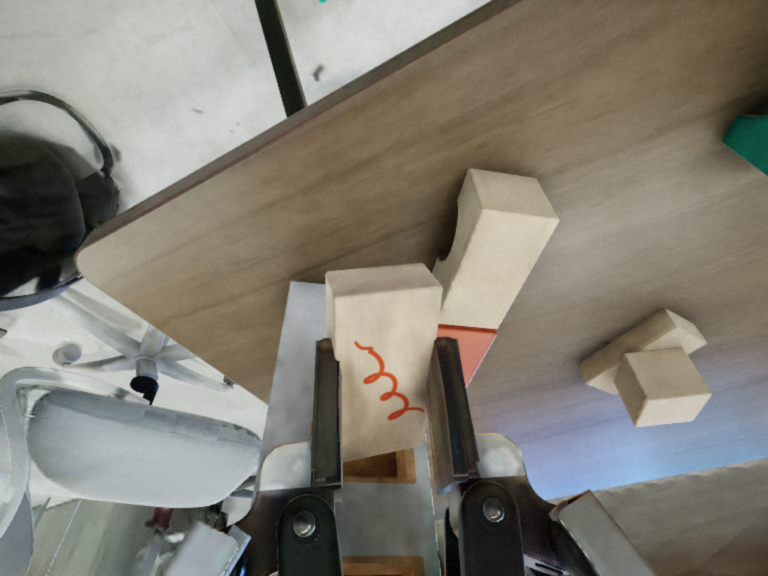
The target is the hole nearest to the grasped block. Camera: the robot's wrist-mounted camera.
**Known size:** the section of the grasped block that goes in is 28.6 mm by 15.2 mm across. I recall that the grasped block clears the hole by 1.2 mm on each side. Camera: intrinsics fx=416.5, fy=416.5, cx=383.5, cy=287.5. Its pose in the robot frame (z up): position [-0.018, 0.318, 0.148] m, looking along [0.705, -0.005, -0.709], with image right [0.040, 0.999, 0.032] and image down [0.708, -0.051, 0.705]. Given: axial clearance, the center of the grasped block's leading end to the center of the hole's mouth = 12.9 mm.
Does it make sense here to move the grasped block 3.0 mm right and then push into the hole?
Not yet. That move goes the wrong way. Swing the grasped block's back end 11 deg right and 13 deg toward the camera, pivoting on its leading end. Roll it 12 deg clockwise, as seen from its back end. Shift the grasped block 3.0 mm left. Then slide it straight in.
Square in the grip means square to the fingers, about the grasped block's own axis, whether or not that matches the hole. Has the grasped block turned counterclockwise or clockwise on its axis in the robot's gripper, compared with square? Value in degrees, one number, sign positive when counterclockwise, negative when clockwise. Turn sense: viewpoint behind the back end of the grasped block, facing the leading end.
+11
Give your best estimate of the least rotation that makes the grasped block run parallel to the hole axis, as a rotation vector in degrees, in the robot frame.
[3, 15, -6]
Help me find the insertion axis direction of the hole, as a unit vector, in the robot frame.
[0.98, -0.20, 0.00]
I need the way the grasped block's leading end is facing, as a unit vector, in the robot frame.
[0.96, -0.09, 0.27]
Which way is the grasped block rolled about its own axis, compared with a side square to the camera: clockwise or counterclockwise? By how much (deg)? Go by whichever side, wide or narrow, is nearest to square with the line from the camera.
counterclockwise, 17 deg
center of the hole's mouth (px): (362, 451)
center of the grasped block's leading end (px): (375, 436)
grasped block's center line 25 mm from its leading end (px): (378, 380)
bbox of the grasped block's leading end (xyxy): [329, 412, 423, 464]
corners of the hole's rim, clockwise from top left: (320, 426), (403, 429), (406, 477), (316, 475)
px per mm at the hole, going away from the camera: 2.7
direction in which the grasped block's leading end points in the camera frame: [-0.04, 0.87, 0.49]
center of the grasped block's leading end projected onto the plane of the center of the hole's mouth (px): (370, 453)
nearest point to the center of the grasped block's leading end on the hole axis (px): (367, 434)
